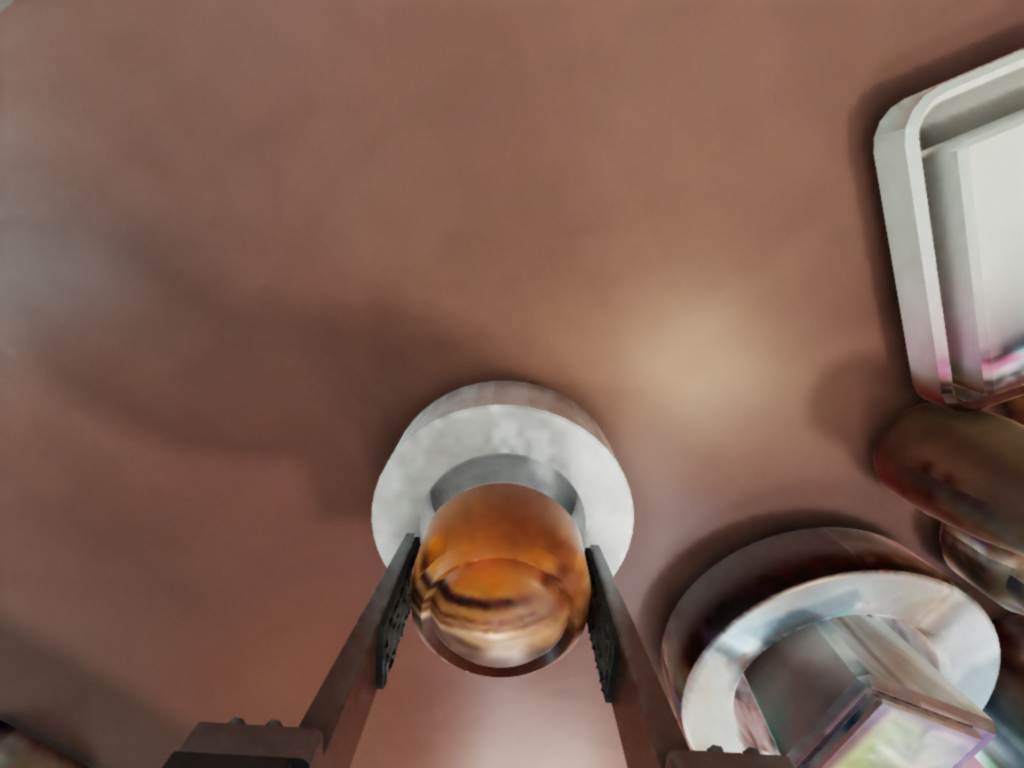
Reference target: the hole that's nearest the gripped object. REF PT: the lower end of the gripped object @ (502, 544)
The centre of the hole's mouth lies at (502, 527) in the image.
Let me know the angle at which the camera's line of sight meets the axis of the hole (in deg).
37°
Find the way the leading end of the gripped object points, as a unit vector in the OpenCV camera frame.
[0.01, -0.32, 0.95]
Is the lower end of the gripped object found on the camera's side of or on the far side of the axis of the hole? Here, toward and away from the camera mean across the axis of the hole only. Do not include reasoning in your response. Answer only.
far side
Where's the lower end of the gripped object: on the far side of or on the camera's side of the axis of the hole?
far side
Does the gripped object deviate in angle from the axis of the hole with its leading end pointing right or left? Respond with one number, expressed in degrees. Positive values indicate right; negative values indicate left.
+1
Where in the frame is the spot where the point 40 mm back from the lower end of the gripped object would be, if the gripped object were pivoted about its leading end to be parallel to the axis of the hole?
(500, 622)
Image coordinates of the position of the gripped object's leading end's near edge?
(504, 480)
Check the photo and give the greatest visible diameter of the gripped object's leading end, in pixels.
147 px
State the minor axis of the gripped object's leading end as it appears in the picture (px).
121 px
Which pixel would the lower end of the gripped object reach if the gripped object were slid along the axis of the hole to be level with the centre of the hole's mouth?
(502, 539)
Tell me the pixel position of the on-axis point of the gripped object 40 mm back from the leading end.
(498, 623)
